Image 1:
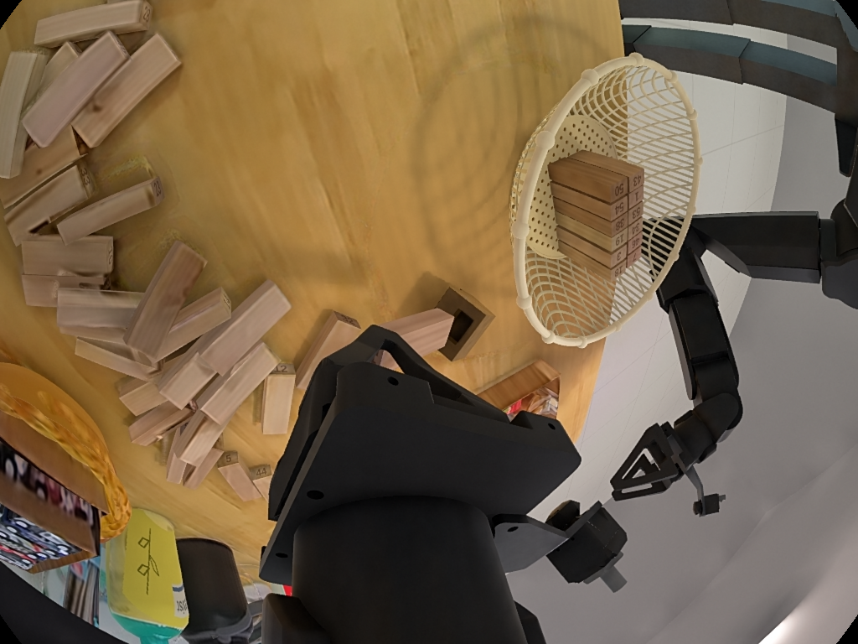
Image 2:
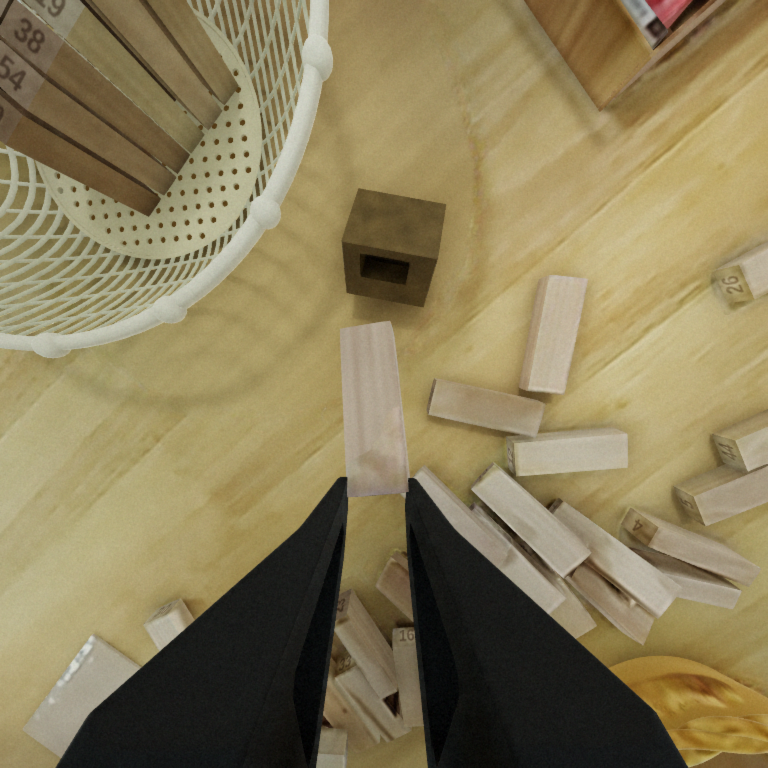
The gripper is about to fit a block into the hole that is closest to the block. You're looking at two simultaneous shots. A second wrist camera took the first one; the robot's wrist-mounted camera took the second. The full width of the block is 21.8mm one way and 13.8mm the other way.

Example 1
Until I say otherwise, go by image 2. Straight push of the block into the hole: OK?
Not yet. Tilt the block's rear end 16° to the left, pivoting on its leading end. Roll it 12° clockwise, as seen from its rear end. Then push it straight in.

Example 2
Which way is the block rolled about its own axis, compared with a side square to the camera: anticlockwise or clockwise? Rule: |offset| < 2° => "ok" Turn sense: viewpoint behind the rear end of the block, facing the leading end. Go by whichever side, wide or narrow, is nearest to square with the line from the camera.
anticlockwise

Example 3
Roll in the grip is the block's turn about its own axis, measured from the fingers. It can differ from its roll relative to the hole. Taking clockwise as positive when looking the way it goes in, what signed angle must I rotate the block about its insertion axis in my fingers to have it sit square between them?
11°

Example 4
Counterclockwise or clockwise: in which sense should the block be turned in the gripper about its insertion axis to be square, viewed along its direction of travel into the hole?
Clockwise
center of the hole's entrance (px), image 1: (457, 326)
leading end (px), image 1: (441, 327)
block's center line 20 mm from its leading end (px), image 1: (423, 333)
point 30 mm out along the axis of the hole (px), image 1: (443, 327)
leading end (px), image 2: (368, 331)
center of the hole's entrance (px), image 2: (383, 269)
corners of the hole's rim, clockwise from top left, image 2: (359, 253), (409, 262), (405, 285), (360, 276)
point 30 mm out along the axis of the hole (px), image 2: (371, 322)
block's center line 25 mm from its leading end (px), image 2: (372, 386)
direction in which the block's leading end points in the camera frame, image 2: [-0.09, -0.94, 0.32]
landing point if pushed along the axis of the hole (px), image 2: (383, 269)
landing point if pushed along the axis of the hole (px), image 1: (457, 326)
